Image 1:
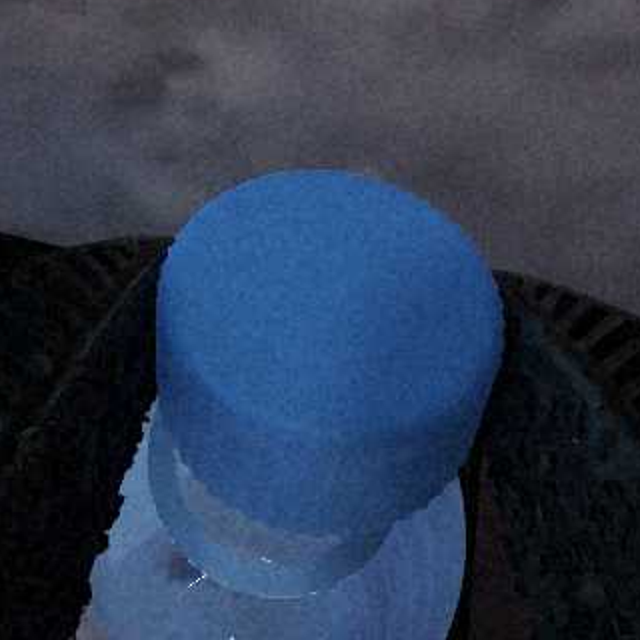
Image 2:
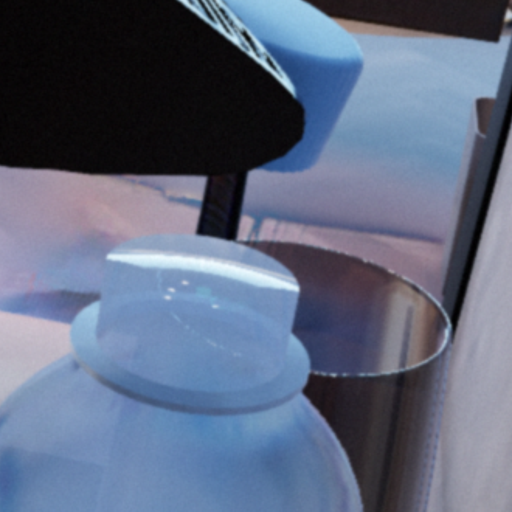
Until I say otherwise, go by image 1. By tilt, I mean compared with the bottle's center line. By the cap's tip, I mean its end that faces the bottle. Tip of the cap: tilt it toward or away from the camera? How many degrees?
Away, 14°
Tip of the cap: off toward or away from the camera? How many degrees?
Toward, 14°
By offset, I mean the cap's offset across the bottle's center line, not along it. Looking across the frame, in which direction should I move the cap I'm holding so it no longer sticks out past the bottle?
To the left.
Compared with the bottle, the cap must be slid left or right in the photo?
Left
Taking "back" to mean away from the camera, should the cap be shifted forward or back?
back
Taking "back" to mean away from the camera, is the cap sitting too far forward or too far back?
too far forward
